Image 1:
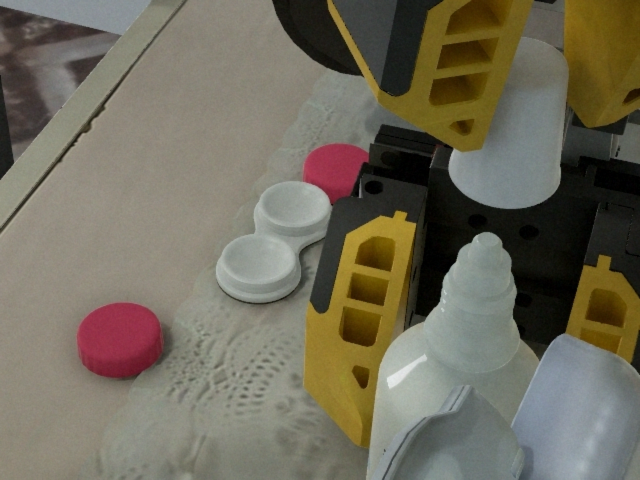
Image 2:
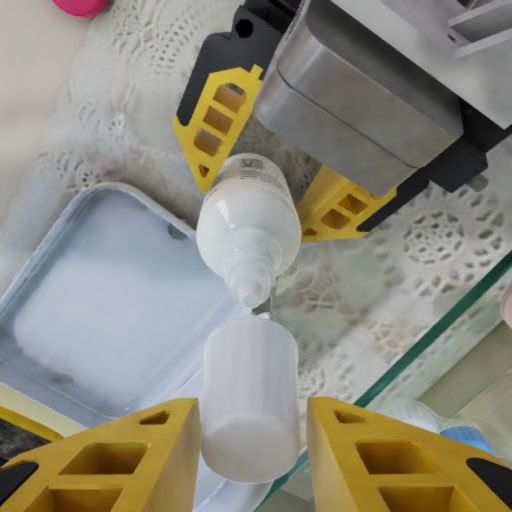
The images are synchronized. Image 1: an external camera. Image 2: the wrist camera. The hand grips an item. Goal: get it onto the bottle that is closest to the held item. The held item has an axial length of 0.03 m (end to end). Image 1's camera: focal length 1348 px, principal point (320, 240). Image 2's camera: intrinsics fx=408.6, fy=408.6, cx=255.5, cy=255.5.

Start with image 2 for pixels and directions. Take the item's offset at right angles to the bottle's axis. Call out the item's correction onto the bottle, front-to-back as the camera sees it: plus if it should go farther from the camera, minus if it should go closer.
-2.9 mm
